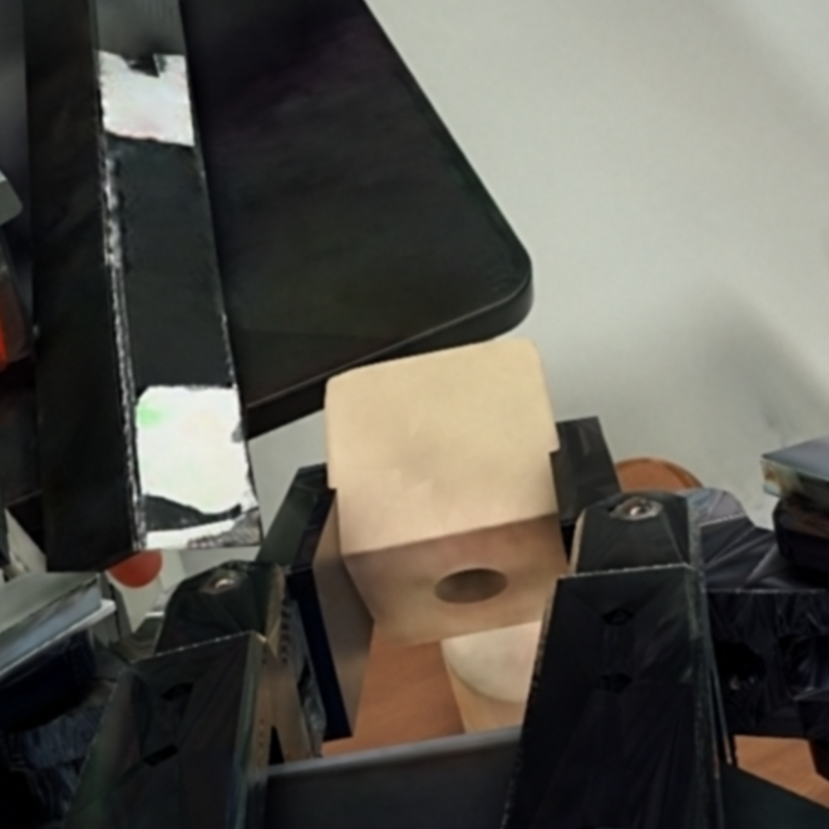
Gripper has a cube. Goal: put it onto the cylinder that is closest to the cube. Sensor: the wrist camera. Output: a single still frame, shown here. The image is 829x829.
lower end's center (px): (475, 544)
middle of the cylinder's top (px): (517, 620)
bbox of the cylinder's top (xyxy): [437, 546, 599, 701]
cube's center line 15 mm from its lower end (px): (458, 494)
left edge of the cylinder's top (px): (436, 634)
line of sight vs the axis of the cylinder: 23°
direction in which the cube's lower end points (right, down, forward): [0.16, 0.60, 0.78]
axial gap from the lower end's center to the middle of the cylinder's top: 41.0 mm
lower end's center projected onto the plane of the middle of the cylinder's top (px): (495, 649)
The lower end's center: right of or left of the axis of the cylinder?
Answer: left
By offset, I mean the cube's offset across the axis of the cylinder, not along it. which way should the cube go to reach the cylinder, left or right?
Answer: right
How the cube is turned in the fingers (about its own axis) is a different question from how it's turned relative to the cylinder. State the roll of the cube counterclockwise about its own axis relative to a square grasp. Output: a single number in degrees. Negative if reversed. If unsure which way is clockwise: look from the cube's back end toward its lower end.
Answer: 1
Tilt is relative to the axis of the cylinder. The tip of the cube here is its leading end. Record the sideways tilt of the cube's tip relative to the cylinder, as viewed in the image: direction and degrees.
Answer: Right, 4°
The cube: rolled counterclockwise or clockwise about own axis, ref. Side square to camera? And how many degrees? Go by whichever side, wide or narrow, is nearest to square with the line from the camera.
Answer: 10° clockwise
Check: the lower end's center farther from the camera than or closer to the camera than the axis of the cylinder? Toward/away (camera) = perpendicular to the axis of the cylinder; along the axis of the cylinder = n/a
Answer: closer
